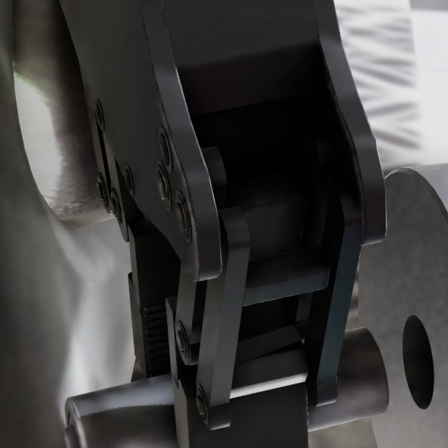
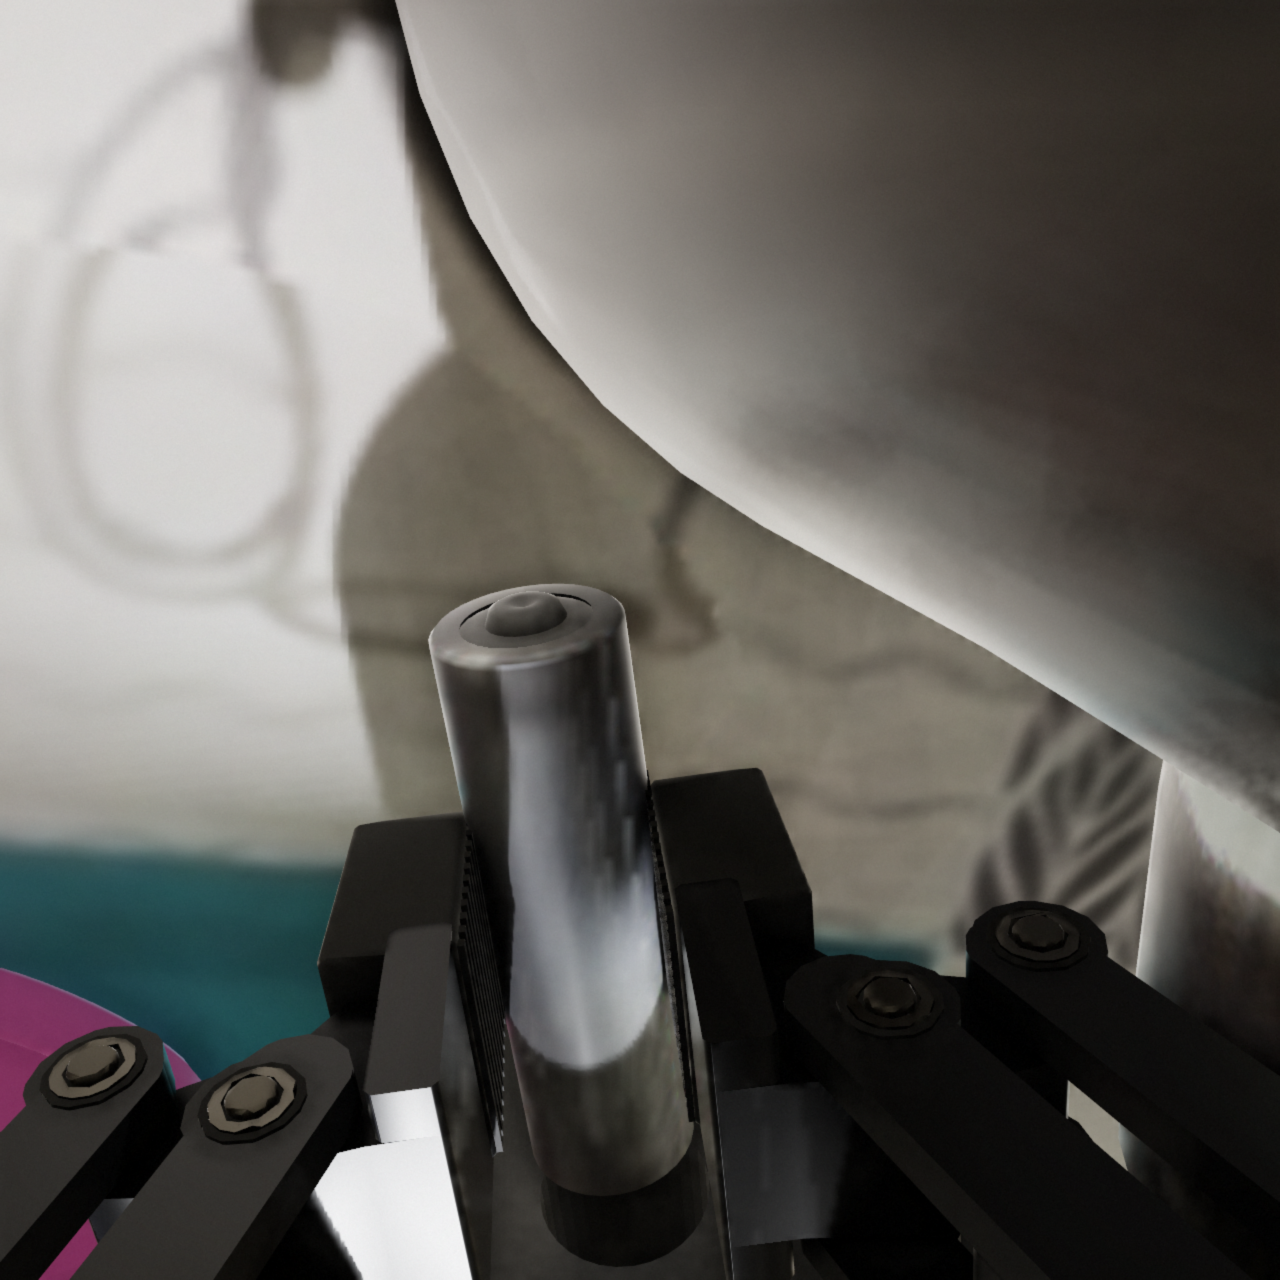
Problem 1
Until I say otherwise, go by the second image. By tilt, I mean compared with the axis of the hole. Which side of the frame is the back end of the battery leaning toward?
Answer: Left

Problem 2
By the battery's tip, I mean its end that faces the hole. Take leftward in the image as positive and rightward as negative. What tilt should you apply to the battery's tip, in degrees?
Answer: 1.5°

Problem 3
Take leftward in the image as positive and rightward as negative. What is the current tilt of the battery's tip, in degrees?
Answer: -1.5°

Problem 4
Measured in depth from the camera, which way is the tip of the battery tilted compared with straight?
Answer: Toward the camera

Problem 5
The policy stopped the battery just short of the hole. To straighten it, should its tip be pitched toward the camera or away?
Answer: Its tip should be pitched away from the camera.

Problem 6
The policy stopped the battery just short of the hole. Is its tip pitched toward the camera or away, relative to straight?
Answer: Its tip is pitched toward the camera.
